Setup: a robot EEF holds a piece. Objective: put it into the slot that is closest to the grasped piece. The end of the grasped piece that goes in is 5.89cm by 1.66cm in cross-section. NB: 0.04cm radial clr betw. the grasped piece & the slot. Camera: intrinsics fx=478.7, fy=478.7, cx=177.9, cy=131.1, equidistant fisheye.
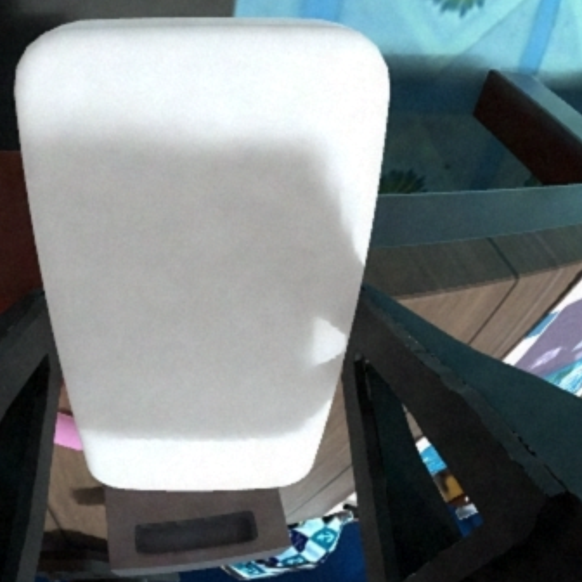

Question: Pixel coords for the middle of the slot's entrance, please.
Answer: [195, 534]
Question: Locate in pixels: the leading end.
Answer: [200, 470]
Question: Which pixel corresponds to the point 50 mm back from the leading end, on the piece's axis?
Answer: [203, 353]
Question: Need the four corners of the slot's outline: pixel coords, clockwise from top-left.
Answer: [133, 524], [252, 509], [259, 539], [136, 555]
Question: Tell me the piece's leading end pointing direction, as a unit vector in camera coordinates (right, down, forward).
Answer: [0.02, 0.94, 0.33]
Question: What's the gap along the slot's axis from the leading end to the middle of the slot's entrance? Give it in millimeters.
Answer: Hard to tell from nearly end-on: roughly 104 to 131 mm. A side view would help.
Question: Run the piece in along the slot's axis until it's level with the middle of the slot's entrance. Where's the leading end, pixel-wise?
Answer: [196, 535]
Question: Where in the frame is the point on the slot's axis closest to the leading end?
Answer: [199, 468]
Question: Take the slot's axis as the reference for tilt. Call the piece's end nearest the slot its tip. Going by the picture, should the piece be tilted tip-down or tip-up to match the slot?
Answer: tip-up
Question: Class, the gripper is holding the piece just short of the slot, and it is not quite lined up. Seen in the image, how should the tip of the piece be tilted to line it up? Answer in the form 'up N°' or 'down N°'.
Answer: up 13°
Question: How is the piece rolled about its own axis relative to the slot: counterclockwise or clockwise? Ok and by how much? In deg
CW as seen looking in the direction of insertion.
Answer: Clockwise, 8°
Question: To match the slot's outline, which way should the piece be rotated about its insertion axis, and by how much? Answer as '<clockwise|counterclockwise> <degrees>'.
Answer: counterclockwise 8
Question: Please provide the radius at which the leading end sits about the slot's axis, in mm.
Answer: 0.6 mm
